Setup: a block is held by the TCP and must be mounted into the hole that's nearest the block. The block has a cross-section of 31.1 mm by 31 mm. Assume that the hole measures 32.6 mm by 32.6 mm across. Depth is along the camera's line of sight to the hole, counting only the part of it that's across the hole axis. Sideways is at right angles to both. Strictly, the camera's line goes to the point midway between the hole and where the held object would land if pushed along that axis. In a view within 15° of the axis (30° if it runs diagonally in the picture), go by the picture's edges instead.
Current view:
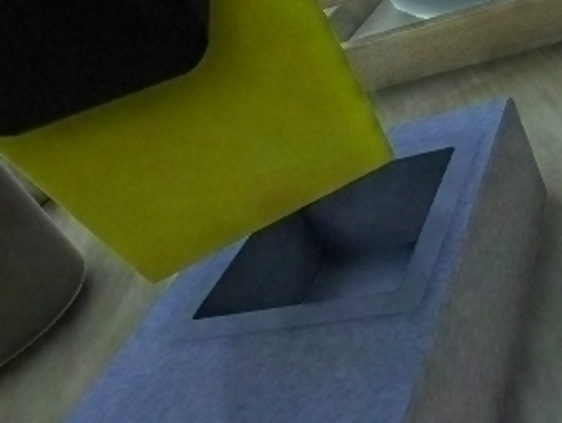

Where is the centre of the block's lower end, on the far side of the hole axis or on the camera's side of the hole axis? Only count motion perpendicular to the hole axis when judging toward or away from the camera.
camera's side
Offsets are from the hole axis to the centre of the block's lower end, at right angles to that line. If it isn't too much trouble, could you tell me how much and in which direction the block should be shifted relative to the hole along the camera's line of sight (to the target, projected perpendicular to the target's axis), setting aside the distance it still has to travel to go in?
3.9 mm away from the camera
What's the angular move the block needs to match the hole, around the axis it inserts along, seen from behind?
31.0 degrees clockwise
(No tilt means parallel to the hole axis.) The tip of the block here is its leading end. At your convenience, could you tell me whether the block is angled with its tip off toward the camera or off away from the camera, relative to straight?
Away
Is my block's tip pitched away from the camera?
Yes.
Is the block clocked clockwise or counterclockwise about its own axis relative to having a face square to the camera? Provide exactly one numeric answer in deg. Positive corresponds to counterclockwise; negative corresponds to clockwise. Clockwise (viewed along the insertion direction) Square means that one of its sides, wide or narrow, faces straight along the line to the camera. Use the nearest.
-10.8
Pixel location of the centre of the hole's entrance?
(330, 227)
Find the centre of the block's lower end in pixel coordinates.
(247, 139)
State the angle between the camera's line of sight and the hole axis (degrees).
63.1
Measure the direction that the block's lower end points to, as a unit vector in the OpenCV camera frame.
[0.27, 0.59, 0.76]
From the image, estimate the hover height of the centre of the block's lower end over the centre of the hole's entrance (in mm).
18.7
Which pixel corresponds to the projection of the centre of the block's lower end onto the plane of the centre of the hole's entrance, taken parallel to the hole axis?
(315, 251)
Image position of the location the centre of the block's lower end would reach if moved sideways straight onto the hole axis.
(266, 118)
